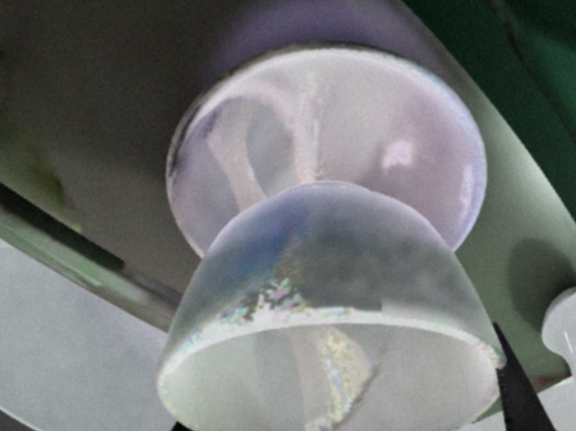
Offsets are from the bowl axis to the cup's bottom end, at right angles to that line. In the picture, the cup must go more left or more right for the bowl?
More right
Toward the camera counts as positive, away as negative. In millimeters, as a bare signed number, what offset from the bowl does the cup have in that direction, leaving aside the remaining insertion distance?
-9
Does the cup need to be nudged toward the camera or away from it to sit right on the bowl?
Toward it
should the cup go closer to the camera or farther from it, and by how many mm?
closer to the camera, 9 mm
